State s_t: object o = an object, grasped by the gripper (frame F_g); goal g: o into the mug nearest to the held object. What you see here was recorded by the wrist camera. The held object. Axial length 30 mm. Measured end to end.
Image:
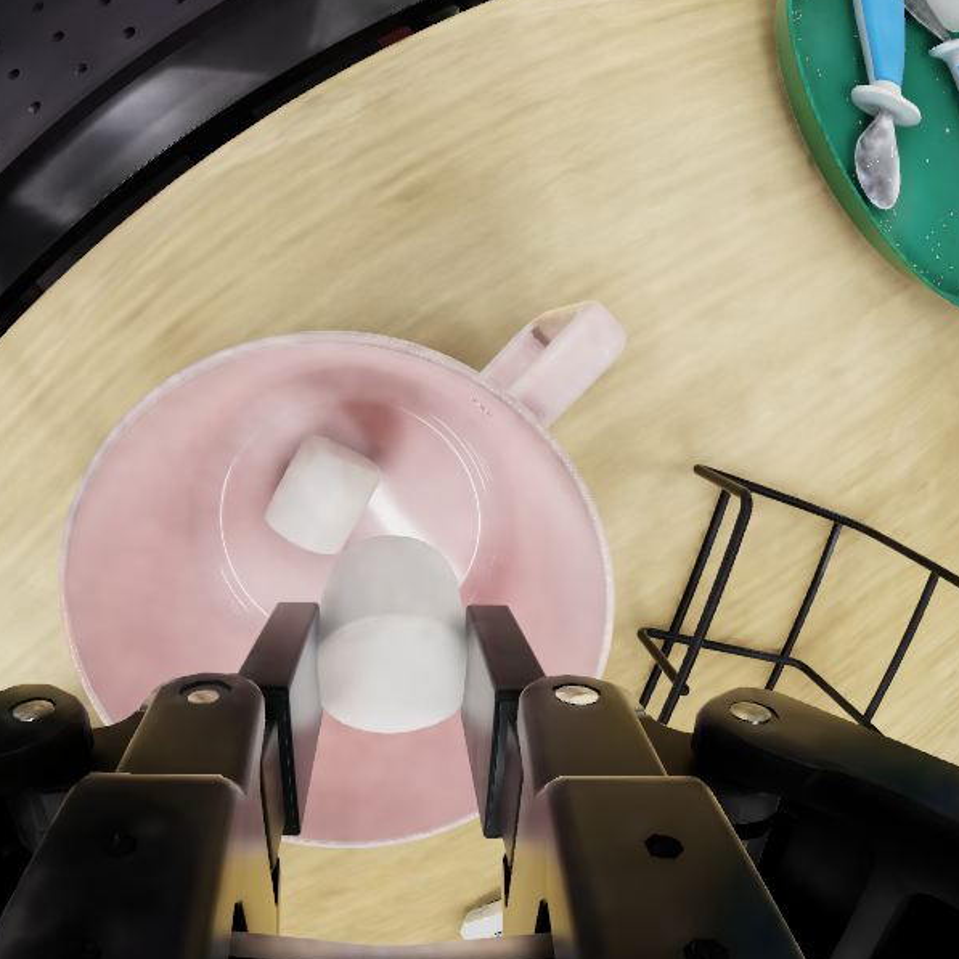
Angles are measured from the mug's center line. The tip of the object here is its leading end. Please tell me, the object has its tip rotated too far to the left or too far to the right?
Too far to the left.
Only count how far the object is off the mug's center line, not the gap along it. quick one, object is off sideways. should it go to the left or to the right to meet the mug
to the left
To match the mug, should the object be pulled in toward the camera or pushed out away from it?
Pushed out
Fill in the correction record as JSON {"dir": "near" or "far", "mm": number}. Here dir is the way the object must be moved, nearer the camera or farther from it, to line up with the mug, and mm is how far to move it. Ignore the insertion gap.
{"dir": "far", "mm": 13}
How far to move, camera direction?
13 mm away from the camera.
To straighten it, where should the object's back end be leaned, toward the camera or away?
It should be leaned toward the camera.
